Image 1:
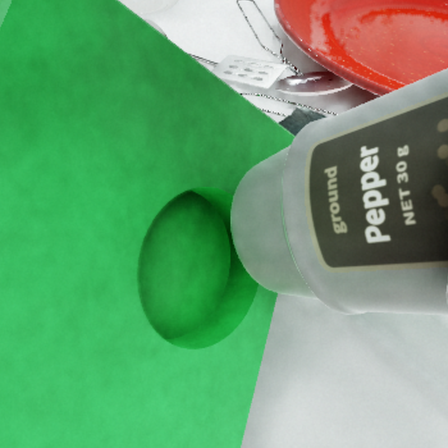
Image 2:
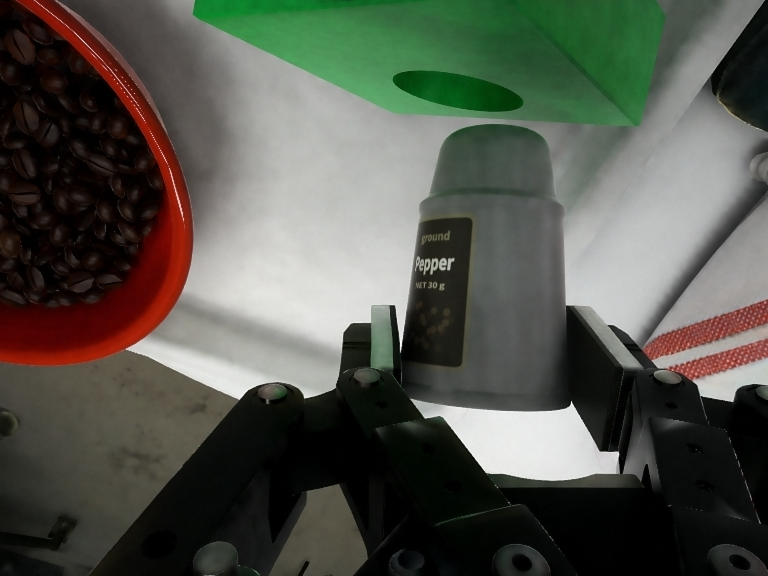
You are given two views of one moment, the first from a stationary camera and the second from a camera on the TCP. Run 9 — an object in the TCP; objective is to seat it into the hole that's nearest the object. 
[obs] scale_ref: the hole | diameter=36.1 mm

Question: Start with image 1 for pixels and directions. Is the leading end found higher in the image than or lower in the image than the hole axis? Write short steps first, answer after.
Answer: Leading end at (265, 229), hole at (206, 267)
Gap along the axis ≈ 9.5 mm
Pushed straight in, it lands at (235, 227)
Its miss has a component of 42.5 px up in the image
Scale that way ≈ 4.34 px/mm
Offset = 42.5 / 4.34 = 9.8 mm
Answer: higher

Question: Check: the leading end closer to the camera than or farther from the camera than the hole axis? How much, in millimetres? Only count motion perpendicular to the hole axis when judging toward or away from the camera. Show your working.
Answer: Image 1: leading end at (265, 229), hole at (206, 267)
Image 2: leading end at (495, 135), hole at (457, 92)
Let g be the gap along the axis, d the offset away from image 1's camera, and s the offset downward in image 1
s ≈ -9.8 mm
In image 1 it looks 11.6 mm out along the axis: 0.67 g + 0.74 d + 0.05 s = 11.6
In image 2 it looks 8.8 mm out along the axis: 0.97 g + 0.16 d + 0.17 s = 8.8
Solving: g = 9.5 mm, d = 7.7 mm
Answer: 7.7 mm farther

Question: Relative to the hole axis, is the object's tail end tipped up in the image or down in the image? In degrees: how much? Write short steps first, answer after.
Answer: Leading end at (265, 229)
30 mm back along its center line: (388, 207)
If it were straight, that would be at (386, 236)
The difference has a component of 29.7 px up in the image
At about 5.37 px/mm, that's 29.7 / 5.37 = 5.5 mm
Its tail end leans asin(5.5 / 30) = 11° that way, so its leading end points down in the image
Answer: 11° up
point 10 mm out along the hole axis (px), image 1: (238, 272)
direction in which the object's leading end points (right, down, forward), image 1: [-0.77, 0.15, 0.62]
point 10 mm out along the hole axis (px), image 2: (449, 129)
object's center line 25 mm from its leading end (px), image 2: (490, 226)
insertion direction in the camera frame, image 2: [0.20, -0.98, -0.08]
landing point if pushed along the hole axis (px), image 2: (502, 99)

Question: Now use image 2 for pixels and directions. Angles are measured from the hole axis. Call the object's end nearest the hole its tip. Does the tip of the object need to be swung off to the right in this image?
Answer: Yes.

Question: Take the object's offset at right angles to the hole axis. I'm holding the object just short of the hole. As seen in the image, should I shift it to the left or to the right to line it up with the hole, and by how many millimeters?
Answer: To the left, 12.4 mm

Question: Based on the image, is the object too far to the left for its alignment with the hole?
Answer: No
